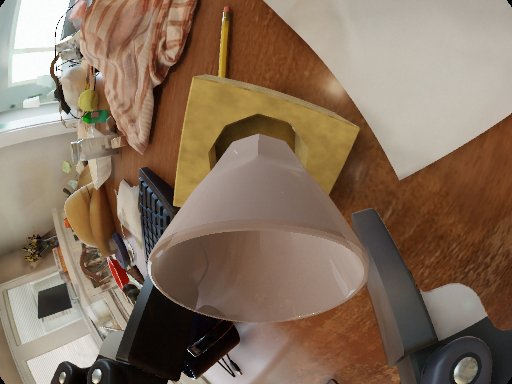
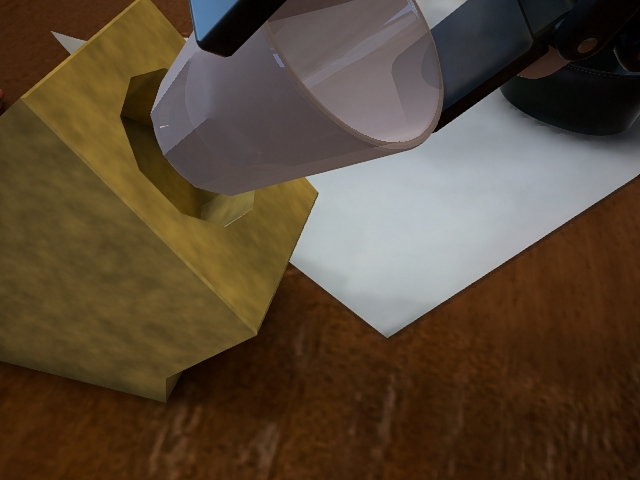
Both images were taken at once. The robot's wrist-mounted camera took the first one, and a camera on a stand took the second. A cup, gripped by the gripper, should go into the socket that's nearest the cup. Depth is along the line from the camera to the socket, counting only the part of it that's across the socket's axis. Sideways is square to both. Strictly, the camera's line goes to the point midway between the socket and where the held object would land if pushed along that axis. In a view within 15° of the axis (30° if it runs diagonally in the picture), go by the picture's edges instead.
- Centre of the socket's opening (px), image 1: [259, 164]
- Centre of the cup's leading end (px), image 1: [259, 169]
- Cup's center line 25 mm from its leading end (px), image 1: [259, 209]
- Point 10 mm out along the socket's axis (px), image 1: [260, 174]
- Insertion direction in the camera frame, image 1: [-0.07, -0.53, 0.84]
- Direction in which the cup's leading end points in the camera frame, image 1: [0.01, -0.65, 0.76]
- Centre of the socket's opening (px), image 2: [194, 145]
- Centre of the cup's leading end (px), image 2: [207, 135]
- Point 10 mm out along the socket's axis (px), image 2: [219, 128]
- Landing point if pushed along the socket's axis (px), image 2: [193, 144]
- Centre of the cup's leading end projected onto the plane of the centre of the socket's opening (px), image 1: [258, 164]

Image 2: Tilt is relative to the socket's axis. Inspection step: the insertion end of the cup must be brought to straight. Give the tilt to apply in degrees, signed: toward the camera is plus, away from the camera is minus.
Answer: 10°

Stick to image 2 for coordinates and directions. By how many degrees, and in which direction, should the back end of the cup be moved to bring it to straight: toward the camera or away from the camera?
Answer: 10°, away from the camera
